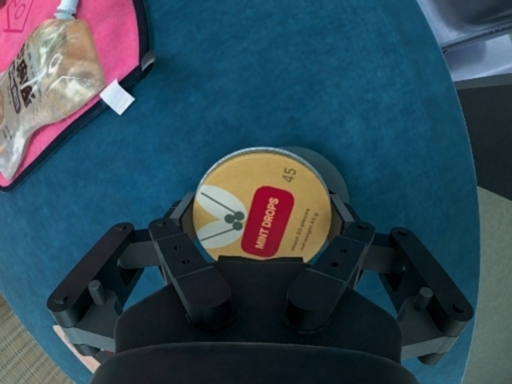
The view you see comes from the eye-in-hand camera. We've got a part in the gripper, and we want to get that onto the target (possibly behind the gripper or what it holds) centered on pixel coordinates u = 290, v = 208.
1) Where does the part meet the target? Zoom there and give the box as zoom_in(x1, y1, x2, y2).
zoom_in(150, 70, 410, 330)
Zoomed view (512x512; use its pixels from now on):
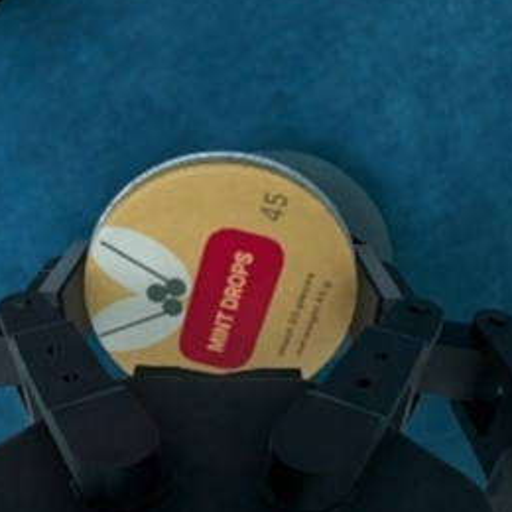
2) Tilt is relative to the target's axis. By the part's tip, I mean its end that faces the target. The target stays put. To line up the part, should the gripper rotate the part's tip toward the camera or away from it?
Rotate the tip 5.3° away from the camera.
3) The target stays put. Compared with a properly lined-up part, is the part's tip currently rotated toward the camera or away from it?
The tip is rotated 5.3° toward the camera.
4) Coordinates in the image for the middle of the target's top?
x=276, y=272
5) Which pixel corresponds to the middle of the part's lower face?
x=220, y=286
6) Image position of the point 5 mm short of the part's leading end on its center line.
x=220, y=294
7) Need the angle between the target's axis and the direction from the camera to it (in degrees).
19.3
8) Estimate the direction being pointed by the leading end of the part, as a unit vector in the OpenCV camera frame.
[0.03, -0.36, 0.93]
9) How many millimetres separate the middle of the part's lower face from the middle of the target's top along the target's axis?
15 mm
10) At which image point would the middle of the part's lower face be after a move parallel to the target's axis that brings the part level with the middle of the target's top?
x=224, y=269
